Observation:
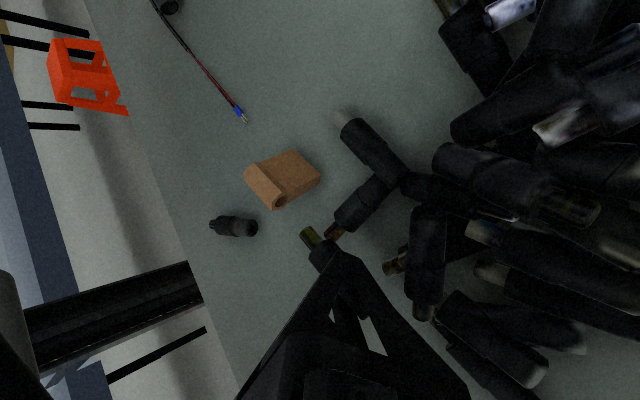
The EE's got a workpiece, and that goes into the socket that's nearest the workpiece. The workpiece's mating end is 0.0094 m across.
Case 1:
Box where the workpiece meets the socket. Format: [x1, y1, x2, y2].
[240, 170, 350, 280]
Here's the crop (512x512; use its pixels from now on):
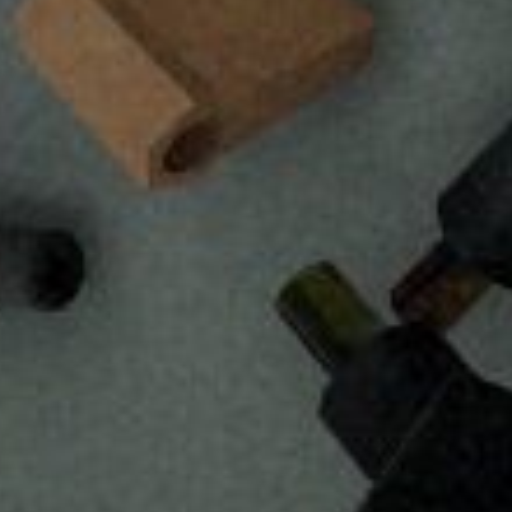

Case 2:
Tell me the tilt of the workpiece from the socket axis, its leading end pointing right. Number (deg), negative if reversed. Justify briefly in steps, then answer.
Leading end at [302, 285]
30 mm back along its center line: [457, 468]
If it were straight, that would be at [465, 461]
The difference has a component of 9.8 px left
At about 8.69 px/mm, that's 9.8 / 8.69 = 1.1 mm
Its tail end leans asin(1.1 / 30) = 2° that way, so its leading end points right
Answer: 2

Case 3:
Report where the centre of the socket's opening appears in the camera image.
[193, 146]

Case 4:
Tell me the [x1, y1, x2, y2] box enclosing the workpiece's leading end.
[272, 258, 331, 311]

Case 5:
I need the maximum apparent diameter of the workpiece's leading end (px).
74 px

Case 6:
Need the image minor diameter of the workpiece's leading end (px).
28 px

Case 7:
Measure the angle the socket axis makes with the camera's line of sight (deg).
61°

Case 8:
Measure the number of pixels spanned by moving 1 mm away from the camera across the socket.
3.6

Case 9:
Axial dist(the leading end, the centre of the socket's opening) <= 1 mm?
no

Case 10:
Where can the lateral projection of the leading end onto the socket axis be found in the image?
[318, 280]

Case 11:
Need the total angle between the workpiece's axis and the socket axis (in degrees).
2°
